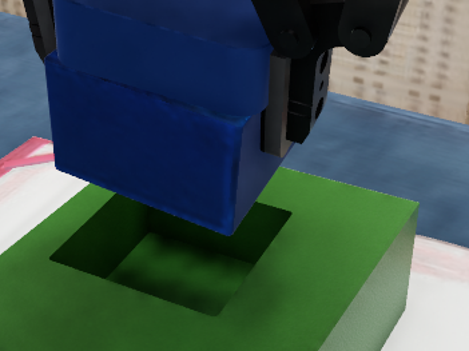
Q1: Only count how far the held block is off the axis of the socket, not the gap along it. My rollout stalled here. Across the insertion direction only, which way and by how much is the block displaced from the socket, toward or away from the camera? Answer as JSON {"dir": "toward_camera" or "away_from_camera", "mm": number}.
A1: {"dir": "away_from_camera", "mm": 2.2}
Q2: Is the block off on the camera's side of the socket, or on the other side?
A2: the other side
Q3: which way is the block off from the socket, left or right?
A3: right
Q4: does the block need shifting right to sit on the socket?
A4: no
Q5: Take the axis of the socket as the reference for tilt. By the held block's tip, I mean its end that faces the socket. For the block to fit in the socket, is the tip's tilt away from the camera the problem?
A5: Yes
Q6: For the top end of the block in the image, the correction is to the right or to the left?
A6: left
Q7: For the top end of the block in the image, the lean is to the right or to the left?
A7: right
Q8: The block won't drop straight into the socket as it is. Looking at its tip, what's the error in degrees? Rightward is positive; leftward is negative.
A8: -6°
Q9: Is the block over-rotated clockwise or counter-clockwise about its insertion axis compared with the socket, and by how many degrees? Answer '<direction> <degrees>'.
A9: counter-clockwise 3
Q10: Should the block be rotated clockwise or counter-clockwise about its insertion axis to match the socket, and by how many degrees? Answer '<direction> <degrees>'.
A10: clockwise 3
